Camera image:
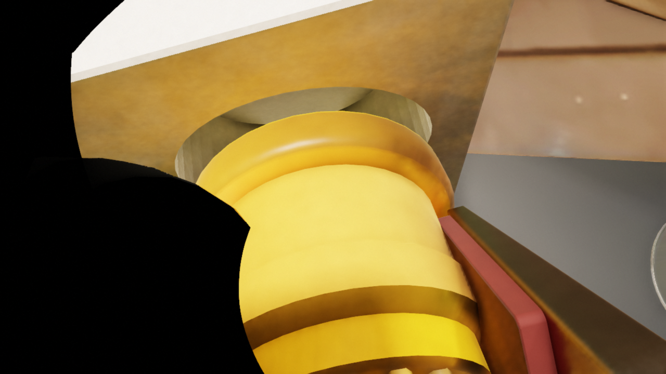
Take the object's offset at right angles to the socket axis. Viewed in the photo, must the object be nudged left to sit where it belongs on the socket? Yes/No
Yes
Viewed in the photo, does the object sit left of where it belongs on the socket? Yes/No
No
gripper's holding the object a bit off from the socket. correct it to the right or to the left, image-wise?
to the left
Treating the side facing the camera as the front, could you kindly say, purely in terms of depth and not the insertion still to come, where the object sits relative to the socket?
Behind it
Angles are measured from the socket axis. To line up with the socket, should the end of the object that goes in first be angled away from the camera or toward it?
toward
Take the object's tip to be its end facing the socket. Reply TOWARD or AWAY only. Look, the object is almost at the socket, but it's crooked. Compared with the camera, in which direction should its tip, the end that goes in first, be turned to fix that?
TOWARD
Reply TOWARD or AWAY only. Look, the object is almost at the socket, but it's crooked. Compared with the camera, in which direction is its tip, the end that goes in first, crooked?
AWAY
